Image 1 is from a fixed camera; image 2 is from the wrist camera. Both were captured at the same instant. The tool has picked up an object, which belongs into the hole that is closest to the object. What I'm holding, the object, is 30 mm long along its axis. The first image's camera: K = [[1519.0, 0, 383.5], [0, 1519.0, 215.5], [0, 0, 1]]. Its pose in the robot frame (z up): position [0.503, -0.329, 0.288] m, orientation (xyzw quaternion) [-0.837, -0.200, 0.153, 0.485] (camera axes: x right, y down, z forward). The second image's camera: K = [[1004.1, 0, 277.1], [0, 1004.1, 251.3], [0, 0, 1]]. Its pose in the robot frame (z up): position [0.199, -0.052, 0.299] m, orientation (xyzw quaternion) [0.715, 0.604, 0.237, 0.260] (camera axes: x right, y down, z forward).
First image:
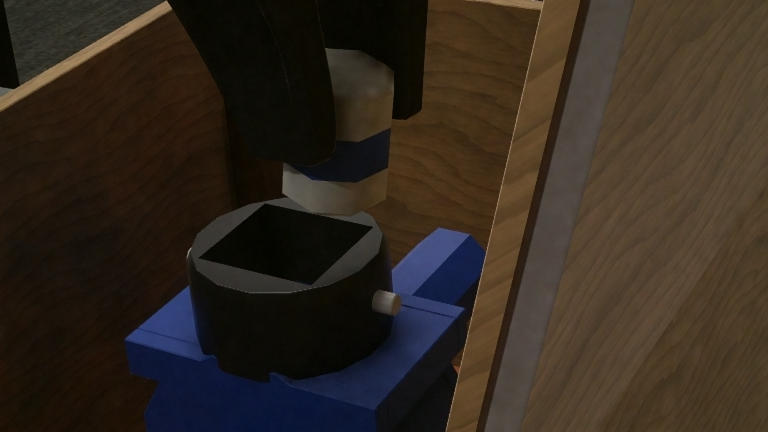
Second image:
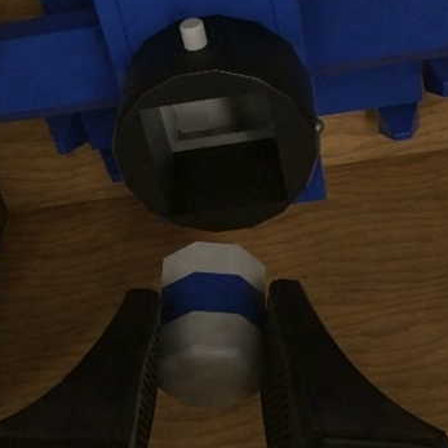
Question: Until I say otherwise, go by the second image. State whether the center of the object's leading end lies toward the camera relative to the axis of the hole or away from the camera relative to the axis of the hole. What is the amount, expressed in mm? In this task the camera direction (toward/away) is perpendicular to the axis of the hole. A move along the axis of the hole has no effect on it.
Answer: 17 mm away
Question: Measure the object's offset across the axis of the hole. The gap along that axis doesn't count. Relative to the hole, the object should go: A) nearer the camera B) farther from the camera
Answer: A
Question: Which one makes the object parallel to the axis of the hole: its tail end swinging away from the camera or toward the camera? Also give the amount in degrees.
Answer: 9° toward
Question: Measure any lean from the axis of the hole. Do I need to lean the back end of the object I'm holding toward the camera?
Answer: Yes.
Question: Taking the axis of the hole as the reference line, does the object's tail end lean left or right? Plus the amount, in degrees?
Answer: 0°
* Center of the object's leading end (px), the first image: [334, 191]
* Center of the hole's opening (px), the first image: [286, 242]
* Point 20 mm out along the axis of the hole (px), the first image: [278, 164]
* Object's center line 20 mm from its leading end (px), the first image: [338, 112]
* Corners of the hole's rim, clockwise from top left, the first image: [197, 258], [264, 203], [374, 226], [311, 286]
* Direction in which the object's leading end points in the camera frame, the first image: [-0.06, 0.82, 0.57]
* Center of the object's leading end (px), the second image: [212, 268]
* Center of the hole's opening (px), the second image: [216, 156]
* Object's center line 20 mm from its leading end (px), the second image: [211, 343]
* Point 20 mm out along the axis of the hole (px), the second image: [213, 213]
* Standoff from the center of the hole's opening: 18 mm
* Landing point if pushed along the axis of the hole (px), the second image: [214, 215]
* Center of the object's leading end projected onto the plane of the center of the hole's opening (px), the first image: [341, 264]
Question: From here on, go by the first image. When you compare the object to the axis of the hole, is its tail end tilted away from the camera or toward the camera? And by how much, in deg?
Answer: 7° toward
